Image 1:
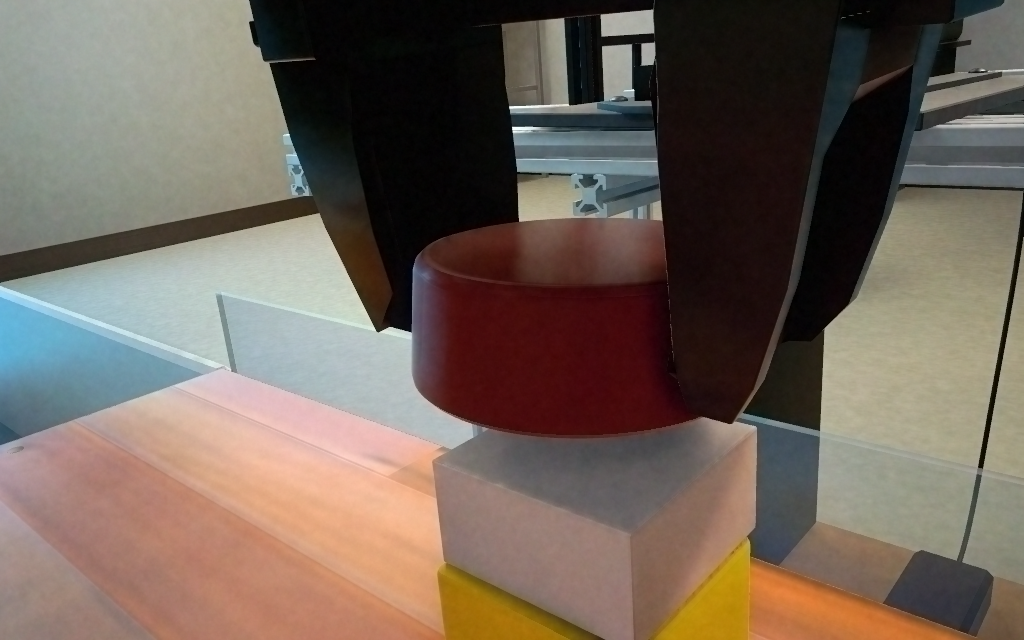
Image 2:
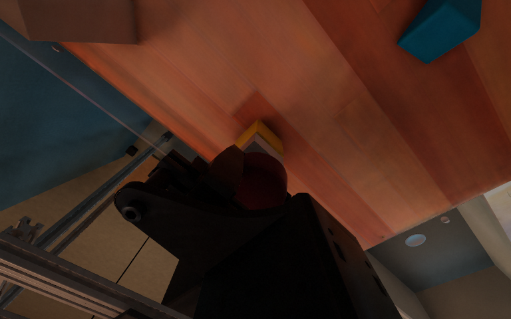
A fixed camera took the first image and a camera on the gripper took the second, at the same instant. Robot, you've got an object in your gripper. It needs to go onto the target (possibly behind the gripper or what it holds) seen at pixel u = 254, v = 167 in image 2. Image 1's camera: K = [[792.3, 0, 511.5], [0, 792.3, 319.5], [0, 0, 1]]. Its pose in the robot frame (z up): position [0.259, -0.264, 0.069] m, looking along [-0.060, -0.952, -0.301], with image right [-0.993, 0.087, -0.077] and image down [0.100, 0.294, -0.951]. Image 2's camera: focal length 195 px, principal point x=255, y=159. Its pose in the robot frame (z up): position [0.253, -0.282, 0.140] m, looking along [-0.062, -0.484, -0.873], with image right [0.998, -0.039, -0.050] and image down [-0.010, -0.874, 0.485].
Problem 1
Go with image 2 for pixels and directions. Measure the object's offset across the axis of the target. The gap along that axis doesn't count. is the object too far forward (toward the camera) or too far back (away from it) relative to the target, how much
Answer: too far back, 3.2 mm
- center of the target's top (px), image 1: x=595, y=442
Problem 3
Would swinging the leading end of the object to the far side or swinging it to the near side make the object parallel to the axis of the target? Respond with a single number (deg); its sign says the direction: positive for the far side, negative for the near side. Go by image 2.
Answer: +1
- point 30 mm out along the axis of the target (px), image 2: x=252, y=195
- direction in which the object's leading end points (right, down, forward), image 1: [0.03, 0.96, 0.29]
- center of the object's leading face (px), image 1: x=577, y=371
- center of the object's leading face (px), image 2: x=256, y=178
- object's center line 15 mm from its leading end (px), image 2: x=254, y=192
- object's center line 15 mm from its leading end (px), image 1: x=576, y=253
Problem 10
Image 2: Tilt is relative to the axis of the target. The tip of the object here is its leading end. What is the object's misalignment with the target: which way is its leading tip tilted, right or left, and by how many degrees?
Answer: Right, 3 degrees
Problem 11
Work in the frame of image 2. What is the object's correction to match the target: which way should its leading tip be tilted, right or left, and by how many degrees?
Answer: Left, 3 degrees
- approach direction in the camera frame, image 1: [0.08, 0.95, 0.30]
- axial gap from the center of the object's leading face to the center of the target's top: 8.3 mm
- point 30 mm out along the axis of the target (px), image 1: x=583, y=200
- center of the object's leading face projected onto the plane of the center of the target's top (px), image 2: x=256, y=171
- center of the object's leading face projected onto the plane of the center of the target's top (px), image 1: x=580, y=432
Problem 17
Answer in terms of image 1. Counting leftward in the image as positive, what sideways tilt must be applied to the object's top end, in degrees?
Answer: 3°
